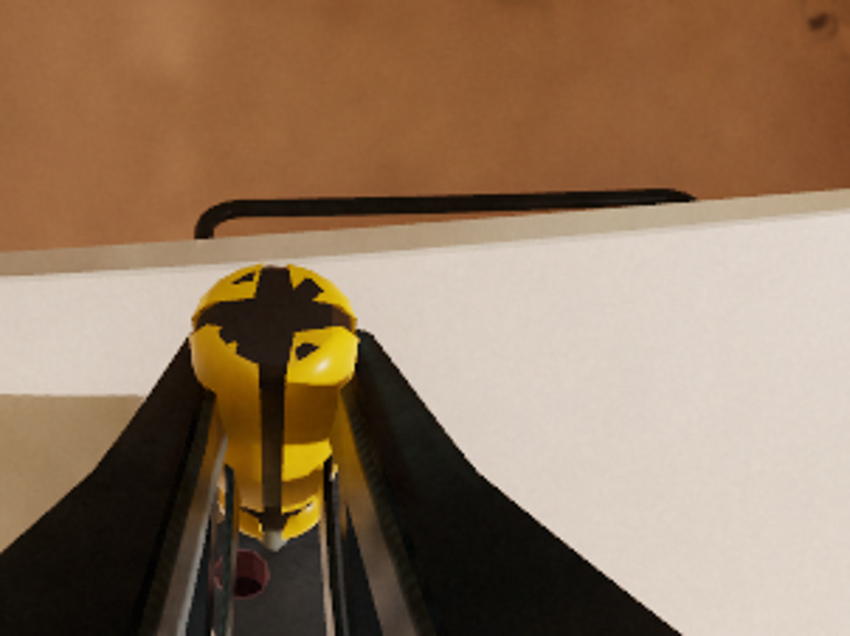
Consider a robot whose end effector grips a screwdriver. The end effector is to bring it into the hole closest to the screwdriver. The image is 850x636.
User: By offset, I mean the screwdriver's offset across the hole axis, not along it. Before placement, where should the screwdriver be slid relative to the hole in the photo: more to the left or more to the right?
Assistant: It should be slid more to the left.
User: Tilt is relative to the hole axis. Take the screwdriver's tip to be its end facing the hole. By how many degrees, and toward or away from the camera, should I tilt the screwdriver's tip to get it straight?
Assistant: 2 degrees, toward the camera.
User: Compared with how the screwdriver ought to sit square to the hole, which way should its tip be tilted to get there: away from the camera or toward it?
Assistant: Toward it
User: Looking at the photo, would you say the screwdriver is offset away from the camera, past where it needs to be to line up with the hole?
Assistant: Yes
